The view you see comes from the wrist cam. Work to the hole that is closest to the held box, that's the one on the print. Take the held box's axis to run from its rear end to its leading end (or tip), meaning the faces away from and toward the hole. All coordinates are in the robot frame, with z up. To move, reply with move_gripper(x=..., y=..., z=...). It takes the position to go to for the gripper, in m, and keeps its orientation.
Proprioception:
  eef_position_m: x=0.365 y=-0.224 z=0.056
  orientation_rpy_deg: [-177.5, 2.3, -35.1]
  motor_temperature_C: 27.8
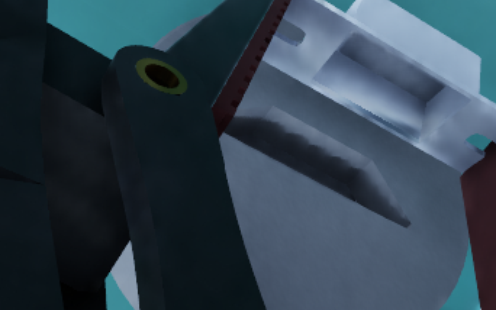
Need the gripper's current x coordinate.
0.365 m
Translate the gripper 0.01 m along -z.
move_gripper(x=0.365, y=-0.224, z=0.046)
